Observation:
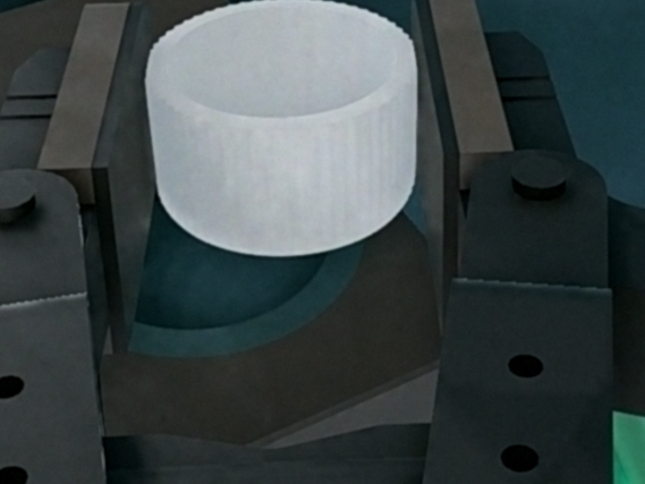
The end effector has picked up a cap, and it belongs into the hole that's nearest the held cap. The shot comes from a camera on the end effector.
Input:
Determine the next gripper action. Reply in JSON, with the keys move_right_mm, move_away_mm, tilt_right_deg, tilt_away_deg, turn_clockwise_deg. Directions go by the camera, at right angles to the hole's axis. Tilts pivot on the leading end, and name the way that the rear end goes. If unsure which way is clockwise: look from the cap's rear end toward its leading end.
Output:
{"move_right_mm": -11.1, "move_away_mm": 3.2, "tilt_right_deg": 2, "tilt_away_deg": -10, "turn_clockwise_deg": 0}

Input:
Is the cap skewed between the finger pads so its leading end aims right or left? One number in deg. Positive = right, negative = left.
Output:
0
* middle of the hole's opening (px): x=197, y=226
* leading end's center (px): x=287, y=186
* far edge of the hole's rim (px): x=198, y=136
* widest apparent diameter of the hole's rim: 272 px
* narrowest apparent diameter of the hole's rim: 192 px
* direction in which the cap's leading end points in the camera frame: [0.02, 0.90, 0.44]
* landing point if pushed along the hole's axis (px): x=286, y=241
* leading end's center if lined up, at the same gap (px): x=194, y=171
